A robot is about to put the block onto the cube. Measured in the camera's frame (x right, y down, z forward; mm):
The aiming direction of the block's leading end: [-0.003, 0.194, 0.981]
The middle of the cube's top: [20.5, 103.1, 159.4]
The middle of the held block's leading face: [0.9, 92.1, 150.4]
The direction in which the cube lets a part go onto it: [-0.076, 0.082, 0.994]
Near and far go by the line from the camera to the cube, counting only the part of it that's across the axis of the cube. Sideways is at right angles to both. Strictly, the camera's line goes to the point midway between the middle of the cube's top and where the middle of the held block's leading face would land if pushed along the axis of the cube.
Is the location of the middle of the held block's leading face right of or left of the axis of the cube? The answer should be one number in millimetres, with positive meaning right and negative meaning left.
-16.9

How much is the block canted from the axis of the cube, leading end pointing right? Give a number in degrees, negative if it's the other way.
2

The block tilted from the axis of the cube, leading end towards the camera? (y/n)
No

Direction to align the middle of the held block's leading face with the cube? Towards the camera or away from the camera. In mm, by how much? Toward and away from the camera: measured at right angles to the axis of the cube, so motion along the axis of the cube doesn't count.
15.2 mm away
